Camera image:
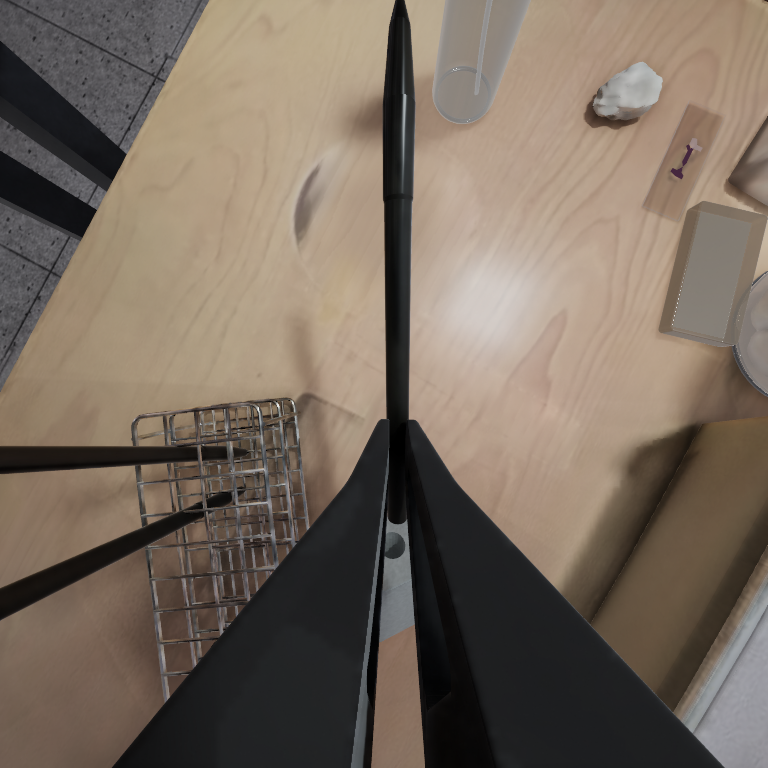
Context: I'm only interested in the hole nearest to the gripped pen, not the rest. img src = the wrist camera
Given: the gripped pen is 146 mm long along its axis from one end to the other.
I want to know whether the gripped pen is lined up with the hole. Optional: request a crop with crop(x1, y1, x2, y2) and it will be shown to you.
crop(290, 420, 490, 620)
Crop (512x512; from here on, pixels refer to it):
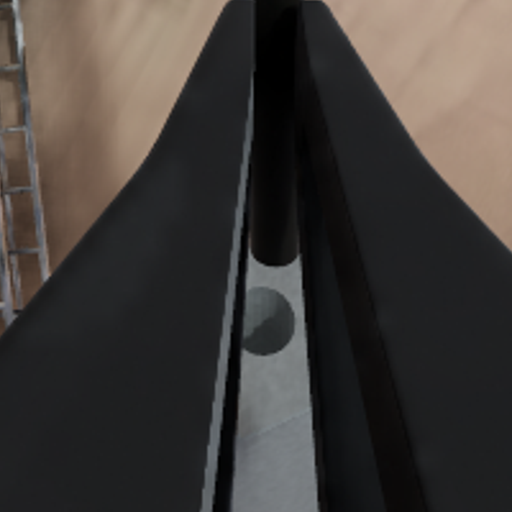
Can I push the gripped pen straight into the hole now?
No. Swing the gripped pen's rear end 13.8° nearer to the camera, pivoting on its leading end. Move the gripped pen 1.9 mm to the left and 4.8 mm further from the camera. Then push it straight in.
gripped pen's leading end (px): x=274, y=250
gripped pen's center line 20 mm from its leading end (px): x=275, y=134
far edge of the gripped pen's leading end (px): x=275, y=231
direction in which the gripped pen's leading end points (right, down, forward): [0.01, 0.96, 0.29]
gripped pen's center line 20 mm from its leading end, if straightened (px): x=277, y=159
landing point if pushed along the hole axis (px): x=272, y=349
